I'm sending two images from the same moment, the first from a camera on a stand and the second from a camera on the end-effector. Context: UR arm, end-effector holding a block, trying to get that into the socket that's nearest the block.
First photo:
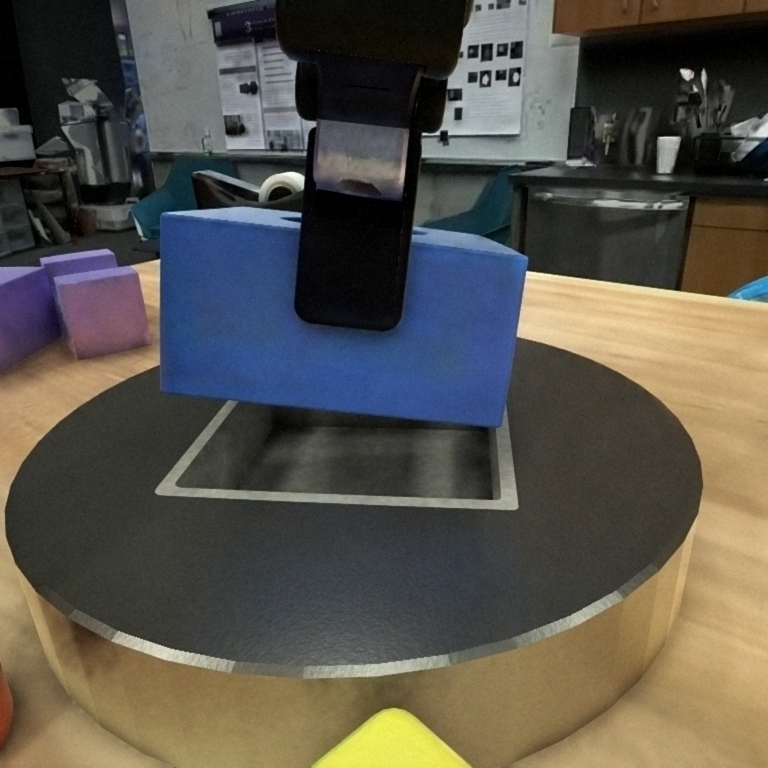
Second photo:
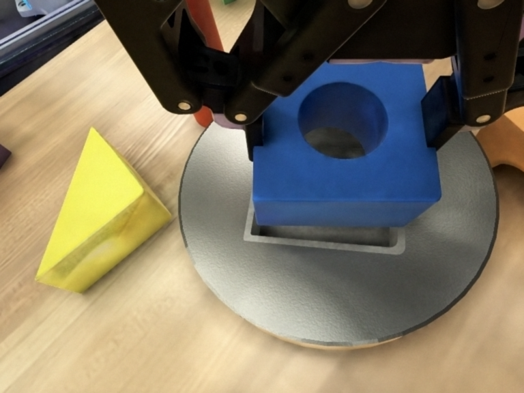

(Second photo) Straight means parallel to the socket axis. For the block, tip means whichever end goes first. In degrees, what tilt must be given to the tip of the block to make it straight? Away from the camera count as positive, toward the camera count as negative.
-7.6°

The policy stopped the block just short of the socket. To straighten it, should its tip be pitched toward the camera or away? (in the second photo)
Its tip should be pitched toward the camera.

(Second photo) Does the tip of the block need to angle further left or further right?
Further right

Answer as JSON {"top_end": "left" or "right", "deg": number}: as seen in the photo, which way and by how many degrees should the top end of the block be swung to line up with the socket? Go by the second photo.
{"top_end": "left", "deg": 7.4}

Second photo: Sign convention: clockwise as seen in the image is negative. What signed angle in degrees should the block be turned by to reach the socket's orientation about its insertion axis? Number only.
-6.6

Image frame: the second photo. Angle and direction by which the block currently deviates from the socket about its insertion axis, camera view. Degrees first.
6.6° counterclockwise

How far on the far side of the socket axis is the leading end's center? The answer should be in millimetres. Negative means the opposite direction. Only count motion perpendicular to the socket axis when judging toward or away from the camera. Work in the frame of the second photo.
+4

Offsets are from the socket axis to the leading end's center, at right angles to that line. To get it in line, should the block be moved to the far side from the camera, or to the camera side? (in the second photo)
To the camera side, 4 mm.
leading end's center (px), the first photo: (342, 366)
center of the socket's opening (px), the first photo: (357, 418)
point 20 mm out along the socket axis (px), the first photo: (353, 352)
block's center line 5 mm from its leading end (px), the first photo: (343, 349)
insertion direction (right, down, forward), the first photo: [0.04, 0.92, 0.40]
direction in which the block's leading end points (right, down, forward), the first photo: [-0.11, 0.95, 0.29]
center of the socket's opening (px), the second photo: (325, 178)
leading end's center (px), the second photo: (329, 157)
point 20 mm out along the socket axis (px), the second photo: (326, 158)
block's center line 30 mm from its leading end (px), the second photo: (339, 128)
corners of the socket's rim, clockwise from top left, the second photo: (269, 124), (394, 126), (399, 248), (249, 235)
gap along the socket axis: 15 mm
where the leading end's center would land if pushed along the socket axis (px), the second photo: (328, 172)
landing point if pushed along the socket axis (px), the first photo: (345, 416)
